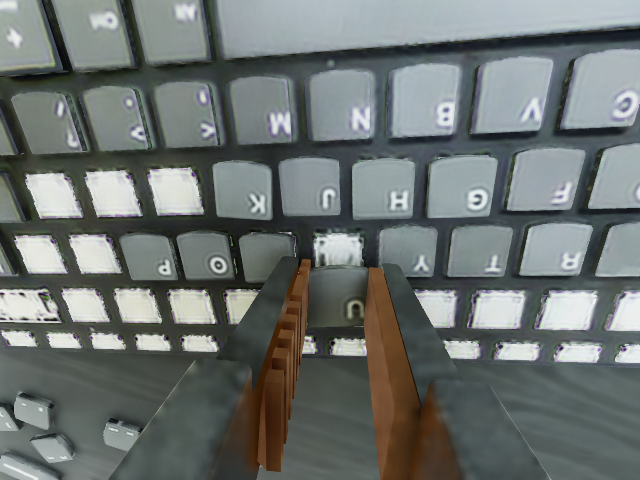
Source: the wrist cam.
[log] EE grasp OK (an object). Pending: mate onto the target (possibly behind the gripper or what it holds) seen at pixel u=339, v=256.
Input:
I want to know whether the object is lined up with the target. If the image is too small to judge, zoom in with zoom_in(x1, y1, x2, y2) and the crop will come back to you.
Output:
zoom_in(250, 200, 400, 350)
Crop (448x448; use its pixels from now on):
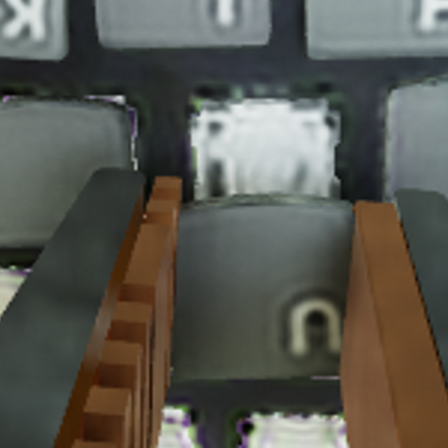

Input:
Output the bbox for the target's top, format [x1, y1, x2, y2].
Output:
[188, 102, 340, 232]

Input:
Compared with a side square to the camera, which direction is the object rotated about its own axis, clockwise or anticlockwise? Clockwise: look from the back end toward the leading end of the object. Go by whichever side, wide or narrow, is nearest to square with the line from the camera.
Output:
anticlockwise

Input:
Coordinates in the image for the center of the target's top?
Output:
(265, 169)

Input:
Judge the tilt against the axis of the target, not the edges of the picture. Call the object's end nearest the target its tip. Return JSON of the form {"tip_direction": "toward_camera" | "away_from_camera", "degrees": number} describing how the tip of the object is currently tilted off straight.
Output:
{"tip_direction": "away_from_camera", "degrees": 6}

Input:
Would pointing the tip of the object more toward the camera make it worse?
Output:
No

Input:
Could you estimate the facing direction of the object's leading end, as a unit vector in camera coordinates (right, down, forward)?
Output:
[0.07, -0.28, 0.96]

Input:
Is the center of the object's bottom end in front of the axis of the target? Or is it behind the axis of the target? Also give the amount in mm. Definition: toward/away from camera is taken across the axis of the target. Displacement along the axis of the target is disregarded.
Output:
behind, 2.9 mm

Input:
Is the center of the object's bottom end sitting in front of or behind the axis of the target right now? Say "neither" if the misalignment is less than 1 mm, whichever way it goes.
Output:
behind

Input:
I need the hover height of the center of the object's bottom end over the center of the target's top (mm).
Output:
15.0 mm

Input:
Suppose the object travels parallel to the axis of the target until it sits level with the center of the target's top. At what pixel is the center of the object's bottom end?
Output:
(267, 197)

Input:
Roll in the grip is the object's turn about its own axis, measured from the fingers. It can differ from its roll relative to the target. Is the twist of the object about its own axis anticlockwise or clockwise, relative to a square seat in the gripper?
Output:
anticlockwise

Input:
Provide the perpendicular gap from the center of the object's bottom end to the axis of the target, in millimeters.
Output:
2.9 mm
